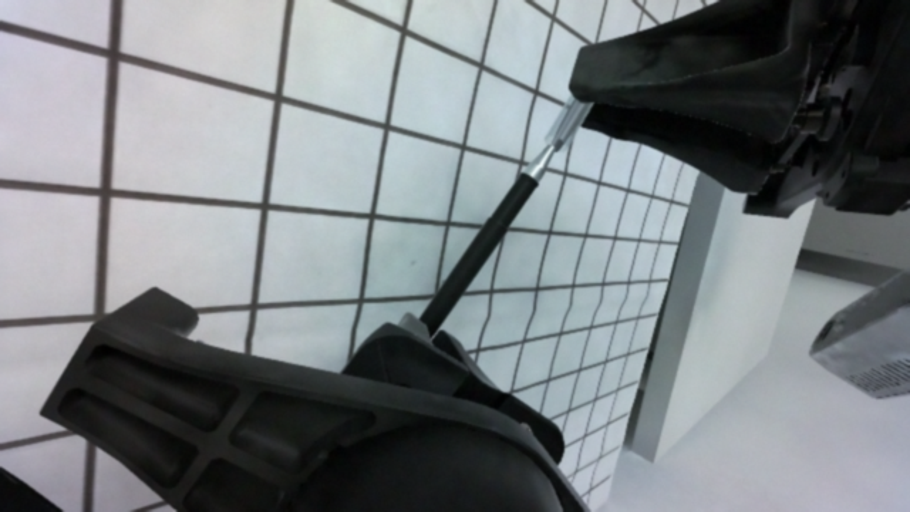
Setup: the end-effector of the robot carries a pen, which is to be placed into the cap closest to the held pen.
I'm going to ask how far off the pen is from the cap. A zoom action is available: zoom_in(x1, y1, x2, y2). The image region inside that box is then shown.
zoom_in(460, 90, 610, 240)
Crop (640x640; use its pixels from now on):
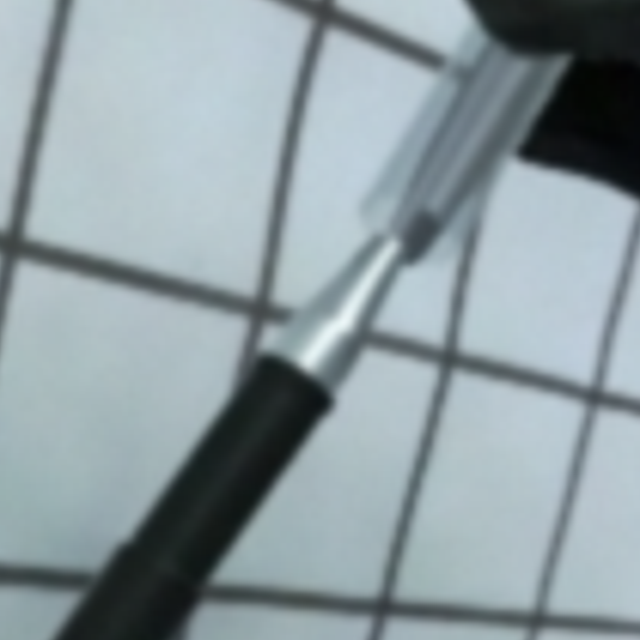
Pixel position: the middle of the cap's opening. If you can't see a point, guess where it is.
(407, 230)
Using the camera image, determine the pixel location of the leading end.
(392, 242)
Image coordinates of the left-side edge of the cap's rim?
(363, 206)
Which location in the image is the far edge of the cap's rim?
(394, 252)
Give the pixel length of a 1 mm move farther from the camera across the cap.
5.6
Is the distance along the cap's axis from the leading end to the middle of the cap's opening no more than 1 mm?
yes
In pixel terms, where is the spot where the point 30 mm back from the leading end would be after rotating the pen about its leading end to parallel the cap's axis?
(234, 509)
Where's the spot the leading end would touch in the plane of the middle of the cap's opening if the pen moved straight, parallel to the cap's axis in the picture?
(395, 236)
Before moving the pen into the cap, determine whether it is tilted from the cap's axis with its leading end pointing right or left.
right
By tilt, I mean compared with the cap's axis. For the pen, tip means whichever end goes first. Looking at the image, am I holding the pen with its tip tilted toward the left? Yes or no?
No
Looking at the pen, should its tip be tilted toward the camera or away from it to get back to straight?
away
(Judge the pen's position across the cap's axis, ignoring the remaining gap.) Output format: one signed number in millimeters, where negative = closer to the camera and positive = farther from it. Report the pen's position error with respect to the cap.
2
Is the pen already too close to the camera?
No
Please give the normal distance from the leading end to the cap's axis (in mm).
2 mm
